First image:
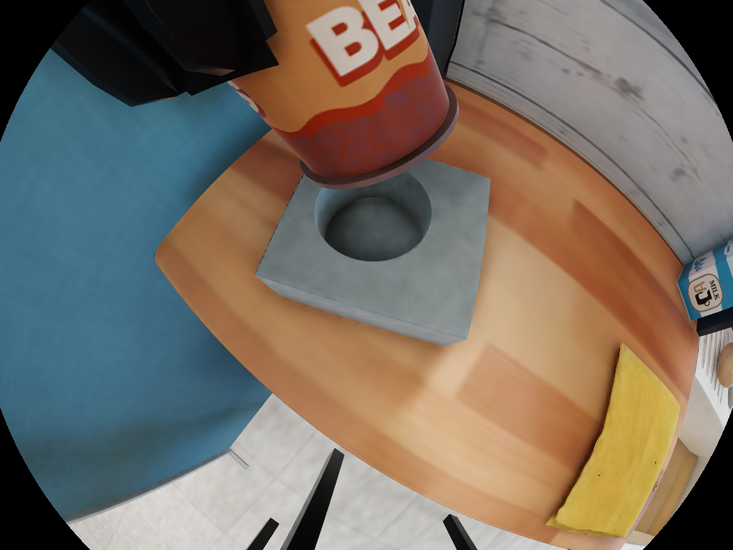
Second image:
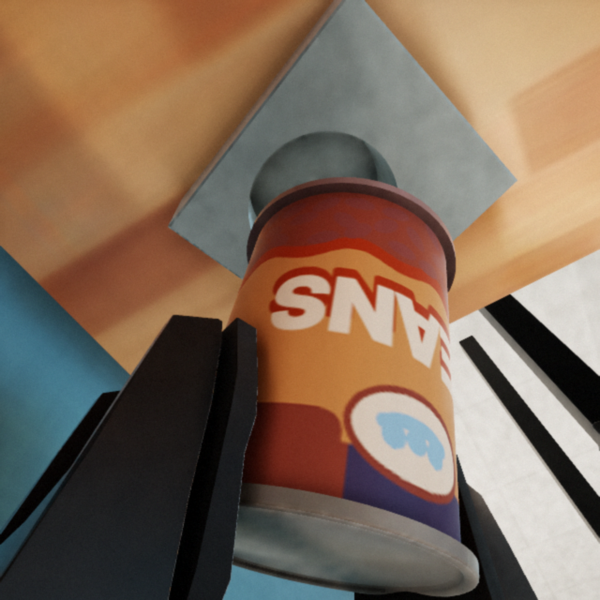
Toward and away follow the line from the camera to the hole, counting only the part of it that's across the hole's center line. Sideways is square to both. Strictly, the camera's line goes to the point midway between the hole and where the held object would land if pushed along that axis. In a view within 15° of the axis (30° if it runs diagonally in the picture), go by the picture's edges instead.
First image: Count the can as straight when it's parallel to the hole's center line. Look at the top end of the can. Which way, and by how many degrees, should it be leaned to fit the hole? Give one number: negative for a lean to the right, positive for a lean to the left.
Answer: -25.0°
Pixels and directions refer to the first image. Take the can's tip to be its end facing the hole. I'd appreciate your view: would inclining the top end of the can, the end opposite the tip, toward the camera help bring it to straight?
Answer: Yes
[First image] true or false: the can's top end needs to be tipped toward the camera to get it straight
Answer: true
